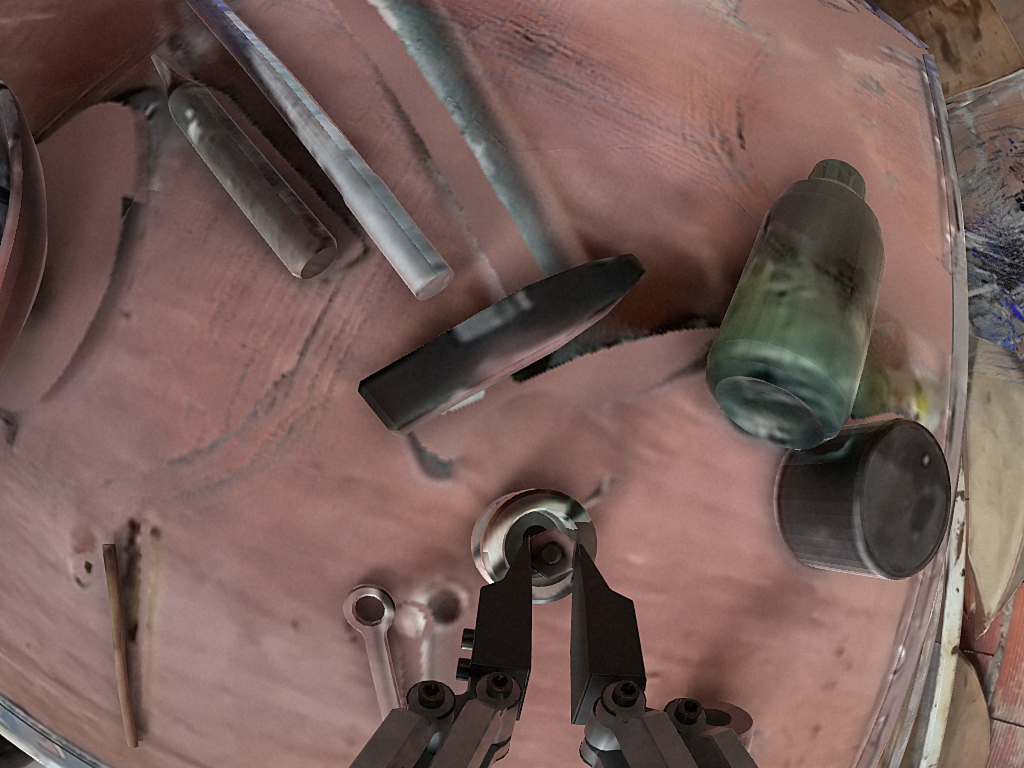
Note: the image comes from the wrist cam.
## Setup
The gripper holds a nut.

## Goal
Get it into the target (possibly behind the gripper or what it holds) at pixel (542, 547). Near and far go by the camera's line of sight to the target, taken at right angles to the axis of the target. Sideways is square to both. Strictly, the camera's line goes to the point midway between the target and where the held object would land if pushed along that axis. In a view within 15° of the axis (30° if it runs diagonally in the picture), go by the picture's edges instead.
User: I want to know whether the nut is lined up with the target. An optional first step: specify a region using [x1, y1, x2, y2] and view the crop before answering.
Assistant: [470, 470, 610, 610]
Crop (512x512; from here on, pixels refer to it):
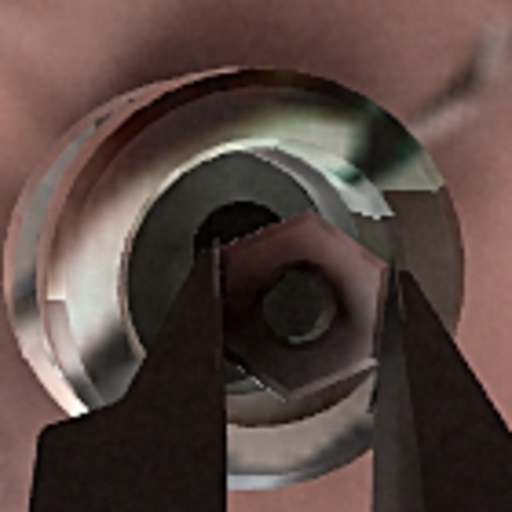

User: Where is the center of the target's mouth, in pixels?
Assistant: (265, 283)

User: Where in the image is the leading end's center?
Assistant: (288, 304)

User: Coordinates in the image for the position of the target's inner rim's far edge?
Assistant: (386, 348)

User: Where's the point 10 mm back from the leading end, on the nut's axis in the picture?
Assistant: (300, 305)

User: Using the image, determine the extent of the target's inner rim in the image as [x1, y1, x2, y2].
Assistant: [122, 141, 403, 423]

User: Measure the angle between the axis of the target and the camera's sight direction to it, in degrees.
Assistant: 15

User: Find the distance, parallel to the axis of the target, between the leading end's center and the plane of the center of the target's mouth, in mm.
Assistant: Unclear from nearly end-on: probably 0 to 10 mm. A side view would help.

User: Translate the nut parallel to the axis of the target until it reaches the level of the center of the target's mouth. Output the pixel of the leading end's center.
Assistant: (276, 298)

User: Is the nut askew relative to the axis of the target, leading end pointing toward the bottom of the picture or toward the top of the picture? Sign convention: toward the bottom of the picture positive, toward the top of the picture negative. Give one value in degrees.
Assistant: +2

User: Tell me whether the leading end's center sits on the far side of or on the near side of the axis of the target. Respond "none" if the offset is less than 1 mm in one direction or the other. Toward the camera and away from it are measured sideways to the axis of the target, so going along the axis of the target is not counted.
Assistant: far side

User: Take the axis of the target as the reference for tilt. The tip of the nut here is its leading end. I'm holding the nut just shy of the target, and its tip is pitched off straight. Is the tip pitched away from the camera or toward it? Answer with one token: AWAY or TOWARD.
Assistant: AWAY
